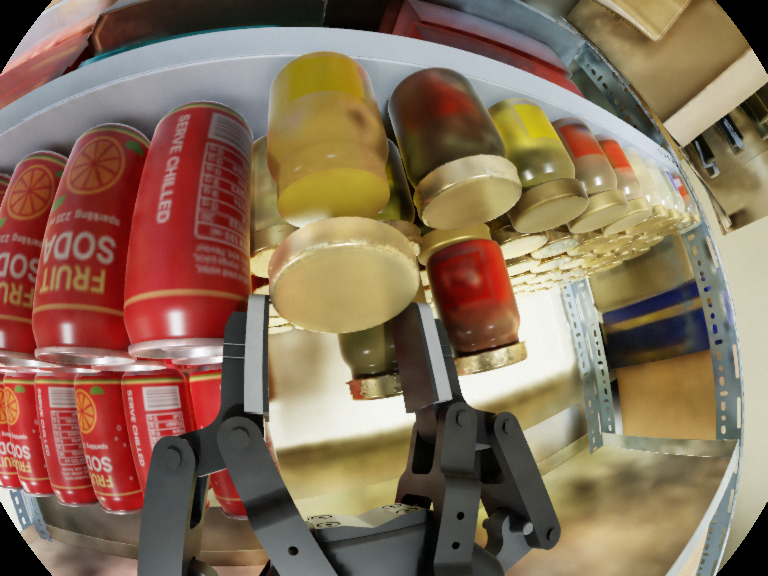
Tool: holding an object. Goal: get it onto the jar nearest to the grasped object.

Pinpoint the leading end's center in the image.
[342, 272]
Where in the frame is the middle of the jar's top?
[334, 203]
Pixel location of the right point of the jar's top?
[390, 196]
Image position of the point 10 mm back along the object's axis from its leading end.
[345, 296]
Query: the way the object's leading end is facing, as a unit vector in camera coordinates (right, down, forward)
[-0.18, -0.80, 0.58]
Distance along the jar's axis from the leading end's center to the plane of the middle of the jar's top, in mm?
28 mm
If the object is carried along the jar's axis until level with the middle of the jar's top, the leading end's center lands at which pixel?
[332, 203]
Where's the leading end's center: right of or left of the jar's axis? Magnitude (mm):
Left, 1 mm
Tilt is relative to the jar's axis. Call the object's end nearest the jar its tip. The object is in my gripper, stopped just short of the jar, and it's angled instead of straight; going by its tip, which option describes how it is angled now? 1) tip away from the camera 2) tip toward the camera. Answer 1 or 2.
1
